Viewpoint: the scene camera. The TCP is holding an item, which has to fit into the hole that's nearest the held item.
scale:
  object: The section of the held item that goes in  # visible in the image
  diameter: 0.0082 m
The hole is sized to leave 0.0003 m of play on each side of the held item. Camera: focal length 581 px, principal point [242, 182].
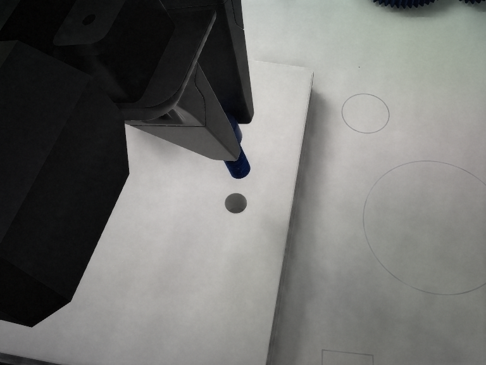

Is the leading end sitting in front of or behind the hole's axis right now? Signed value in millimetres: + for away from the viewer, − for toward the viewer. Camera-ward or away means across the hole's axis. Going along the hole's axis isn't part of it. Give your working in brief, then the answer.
Leading end at [240, 170], hole at [235, 203]
Gap along the axis ≈ 20.1 mm
Pushed straight in, it lands at [241, 193]
Its miss has a component of 9.7 px away from the viewer
Scale that way ≈ 2.17 px/mm
Offset = 9.7 / 2.17 = 4.5 mm
So: 4.5

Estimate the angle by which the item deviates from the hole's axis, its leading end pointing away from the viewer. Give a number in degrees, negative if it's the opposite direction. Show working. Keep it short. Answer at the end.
Leading end at [240, 170]
10 mm back along its center line: [233, 155]
If it were straight, that would be at [240, 157]
The difference has a component of 2.6 px away from the viewer
At about 2.34 px/mm, that's 2.6 / 2.34 = 1.1 mm
Its tail end leans asin(1.1 / 10) = 6° that way, so its leading end points toward the viewer
So: -6

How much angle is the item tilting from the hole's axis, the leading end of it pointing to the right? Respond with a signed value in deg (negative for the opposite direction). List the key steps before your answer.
Leading end at [240, 170]
10 mm back along its center line: [233, 155]
If it were straight, that would be at [240, 157]
The difference has a component of 6.3 px to the left
At about 2.69 px/mm, that's 6.3 / 2.69 = 2.3 mm
Its tail end leans asin(2.3 / 10) = 13° that way, so its leading end points to the right
So: 13
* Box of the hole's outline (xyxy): [225, 193, 246, 212]
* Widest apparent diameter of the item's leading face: 21 px
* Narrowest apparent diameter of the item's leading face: 17 px
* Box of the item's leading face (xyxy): [230, 161, 250, 179]
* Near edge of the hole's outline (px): [236, 213]
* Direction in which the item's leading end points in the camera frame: [0.25, 0.52, 0.81]
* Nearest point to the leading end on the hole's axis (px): [234, 180]
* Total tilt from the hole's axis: 15°
